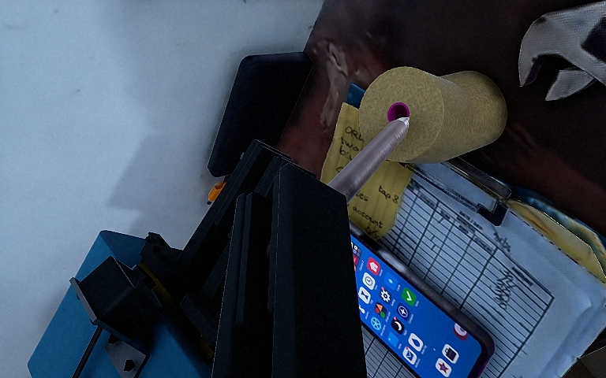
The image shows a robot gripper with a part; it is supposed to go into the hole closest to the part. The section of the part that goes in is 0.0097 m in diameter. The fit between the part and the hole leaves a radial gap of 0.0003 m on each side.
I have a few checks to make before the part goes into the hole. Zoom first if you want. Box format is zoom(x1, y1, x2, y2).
zoom(350, 90, 450, 190)
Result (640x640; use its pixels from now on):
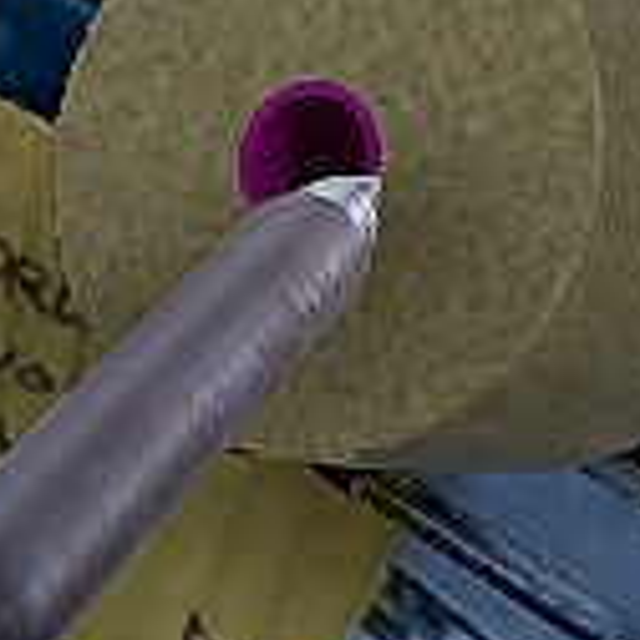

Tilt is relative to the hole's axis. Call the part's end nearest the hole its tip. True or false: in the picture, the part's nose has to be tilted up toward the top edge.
False

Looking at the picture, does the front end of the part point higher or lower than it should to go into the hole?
higher

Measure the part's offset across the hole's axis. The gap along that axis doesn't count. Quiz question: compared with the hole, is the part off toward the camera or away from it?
Toward it

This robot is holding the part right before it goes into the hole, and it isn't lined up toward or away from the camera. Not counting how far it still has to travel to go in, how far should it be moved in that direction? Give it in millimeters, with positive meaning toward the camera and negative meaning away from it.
-7.9 mm

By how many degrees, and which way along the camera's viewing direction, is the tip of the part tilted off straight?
17° away from the camera

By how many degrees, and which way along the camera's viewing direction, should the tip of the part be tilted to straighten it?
17° toward the camera

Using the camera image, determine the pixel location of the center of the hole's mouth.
x=308, y=158

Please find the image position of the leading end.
x=373, y=181

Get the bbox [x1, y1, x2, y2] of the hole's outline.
[251, 94, 366, 222]

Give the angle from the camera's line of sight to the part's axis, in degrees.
21 degrees

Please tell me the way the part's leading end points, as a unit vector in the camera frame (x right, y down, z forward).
[0.42, -0.38, 0.82]

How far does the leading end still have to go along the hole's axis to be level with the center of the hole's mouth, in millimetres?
3.4 mm

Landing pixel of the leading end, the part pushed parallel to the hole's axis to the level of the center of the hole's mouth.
x=393, y=185

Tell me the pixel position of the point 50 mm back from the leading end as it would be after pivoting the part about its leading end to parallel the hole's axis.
x=24, y=110

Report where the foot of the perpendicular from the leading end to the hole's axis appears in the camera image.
x=287, y=154
